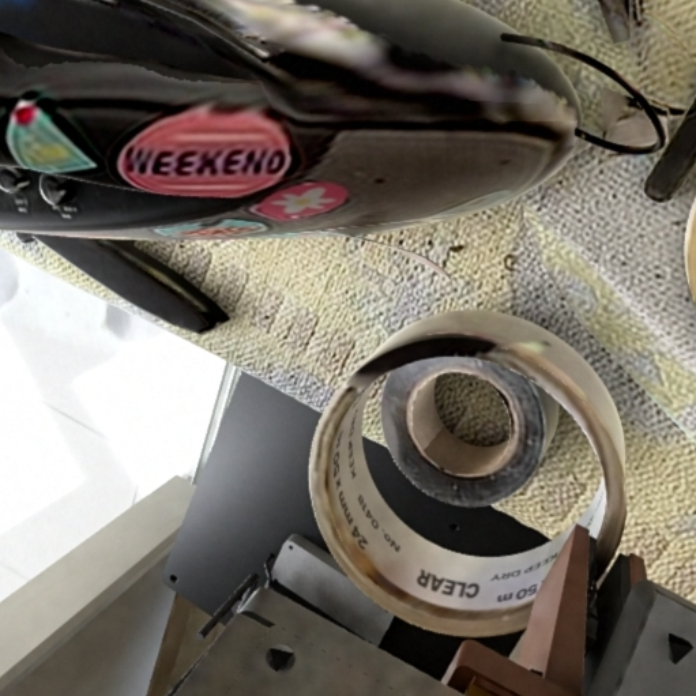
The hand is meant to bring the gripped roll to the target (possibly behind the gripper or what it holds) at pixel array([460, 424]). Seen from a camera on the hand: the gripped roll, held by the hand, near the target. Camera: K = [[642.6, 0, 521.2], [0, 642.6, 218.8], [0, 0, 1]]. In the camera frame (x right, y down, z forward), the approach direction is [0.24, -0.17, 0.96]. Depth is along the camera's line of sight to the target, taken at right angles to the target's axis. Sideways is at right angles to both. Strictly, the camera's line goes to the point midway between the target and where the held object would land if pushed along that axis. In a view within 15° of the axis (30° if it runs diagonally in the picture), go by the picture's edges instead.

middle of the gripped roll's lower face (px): (481, 443)
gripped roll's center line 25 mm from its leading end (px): (466, 484)
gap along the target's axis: 30.9 mm
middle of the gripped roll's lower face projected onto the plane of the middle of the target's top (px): (506, 402)
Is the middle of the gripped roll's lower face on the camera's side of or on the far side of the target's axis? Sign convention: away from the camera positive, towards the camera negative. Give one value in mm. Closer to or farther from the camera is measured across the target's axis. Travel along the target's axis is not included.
-19.3
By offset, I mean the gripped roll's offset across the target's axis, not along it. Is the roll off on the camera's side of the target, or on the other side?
the camera's side
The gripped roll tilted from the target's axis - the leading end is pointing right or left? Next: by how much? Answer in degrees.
left, 5 deg
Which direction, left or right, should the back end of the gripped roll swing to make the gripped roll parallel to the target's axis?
left
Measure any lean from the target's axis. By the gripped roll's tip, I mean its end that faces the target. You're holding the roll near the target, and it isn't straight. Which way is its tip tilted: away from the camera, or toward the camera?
away
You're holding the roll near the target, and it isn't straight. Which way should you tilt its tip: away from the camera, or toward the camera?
toward
